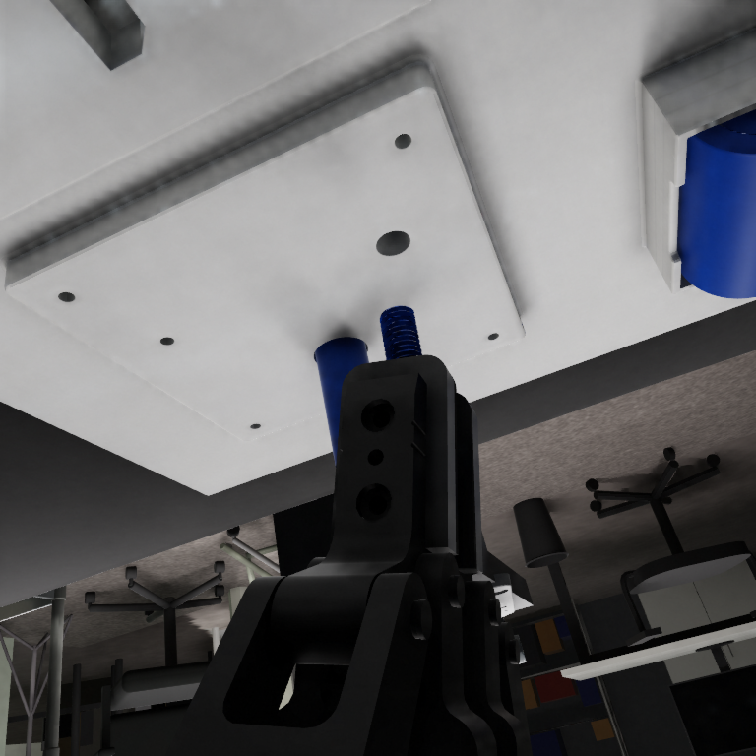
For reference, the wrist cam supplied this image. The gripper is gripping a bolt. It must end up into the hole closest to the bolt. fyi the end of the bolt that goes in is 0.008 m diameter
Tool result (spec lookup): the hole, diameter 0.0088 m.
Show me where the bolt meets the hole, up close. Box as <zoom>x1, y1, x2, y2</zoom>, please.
<zoom>260, 100, 510, 350</zoom>
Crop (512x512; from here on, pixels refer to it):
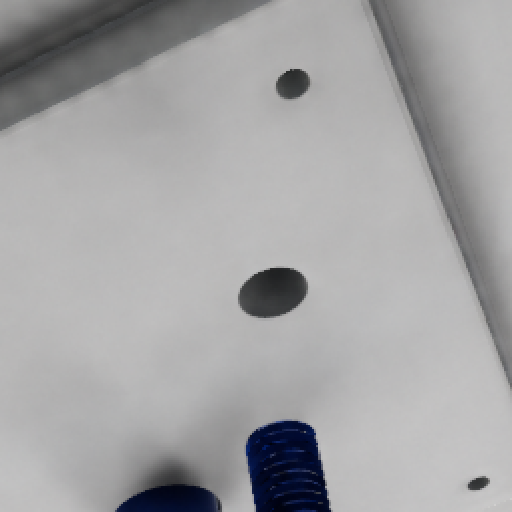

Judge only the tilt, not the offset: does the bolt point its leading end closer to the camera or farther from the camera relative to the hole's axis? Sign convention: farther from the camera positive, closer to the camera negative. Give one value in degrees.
-1

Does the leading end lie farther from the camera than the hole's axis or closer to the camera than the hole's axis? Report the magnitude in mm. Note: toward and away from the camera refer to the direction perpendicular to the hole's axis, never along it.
closer, 7 mm

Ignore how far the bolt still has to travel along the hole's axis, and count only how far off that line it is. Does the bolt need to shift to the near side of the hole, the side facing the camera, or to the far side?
far

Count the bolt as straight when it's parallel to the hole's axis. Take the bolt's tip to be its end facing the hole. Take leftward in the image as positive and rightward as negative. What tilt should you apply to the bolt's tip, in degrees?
4°

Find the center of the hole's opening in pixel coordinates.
(273, 293)

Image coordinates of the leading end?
(280, 438)

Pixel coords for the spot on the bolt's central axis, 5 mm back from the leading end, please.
(286, 476)

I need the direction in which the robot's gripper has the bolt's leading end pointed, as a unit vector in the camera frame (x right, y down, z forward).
[-0.13, -0.87, 0.48]

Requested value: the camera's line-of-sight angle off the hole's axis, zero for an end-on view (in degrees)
49°

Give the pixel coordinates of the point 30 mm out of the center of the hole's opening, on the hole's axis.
(328, 487)

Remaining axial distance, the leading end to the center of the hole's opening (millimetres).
27 mm

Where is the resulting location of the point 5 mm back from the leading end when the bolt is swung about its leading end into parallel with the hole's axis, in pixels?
(289, 475)

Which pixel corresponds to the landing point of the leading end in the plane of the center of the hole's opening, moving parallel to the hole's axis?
(233, 264)
